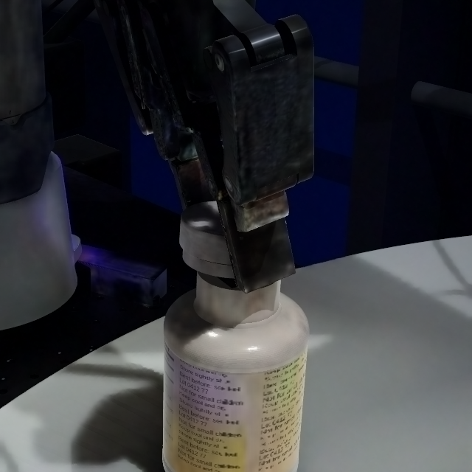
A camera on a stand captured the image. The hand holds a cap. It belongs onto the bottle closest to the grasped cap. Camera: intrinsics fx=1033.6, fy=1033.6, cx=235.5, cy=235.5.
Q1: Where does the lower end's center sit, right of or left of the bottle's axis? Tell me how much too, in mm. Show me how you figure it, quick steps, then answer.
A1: Lower end at [230, 258], bottle at [239, 269]
Gap along the axis ≈ 3.7 mm
Pushed straight on, it lands at [230, 267]
Its miss has a component of 9.2 px left
Scale that way ≈ 2.64 px/mm
Offset = 9.2 / 2.64 = 3.5 mm
Answer: 3.5 mm left

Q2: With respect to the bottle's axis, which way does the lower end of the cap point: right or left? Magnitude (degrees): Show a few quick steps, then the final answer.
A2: Lower end at [230, 258]
10 mm back along its center line: [232, 234]
If it were straight, that would be at [231, 235]
The difference has a component of 0.9 px right
At about 2.68 px/mm, that's 0.9 / 2.68 = 0.3 mm
Its top leans asin(0.3 / 10) = 2° that way, so its lower end points left
Answer: 2° left

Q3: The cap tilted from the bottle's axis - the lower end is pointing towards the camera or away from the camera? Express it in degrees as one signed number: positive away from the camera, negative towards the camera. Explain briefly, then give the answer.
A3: Lower end at [230, 258]
10 mm back along its center line: [232, 234]
If it were straight, that would be at [231, 235]
The difference has a component of 1.0 px away from the camera
At about 1.19 px/mm, that's 1.0 / 1.19 = 0.8 mm
Its top leans asin(0.8 / 10) = 5° that way, so its lower end points towards the camera
Answer: -5
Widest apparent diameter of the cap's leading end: 96 px
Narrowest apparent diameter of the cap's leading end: 37 px
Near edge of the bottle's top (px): [238, 290]
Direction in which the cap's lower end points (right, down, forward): [-0.07, 0.93, 0.37]
